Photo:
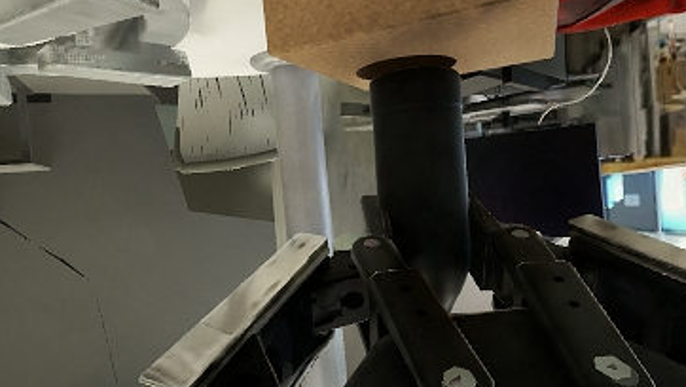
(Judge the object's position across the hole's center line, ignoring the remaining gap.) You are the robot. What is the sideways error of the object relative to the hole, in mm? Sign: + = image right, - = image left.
+2.6 mm
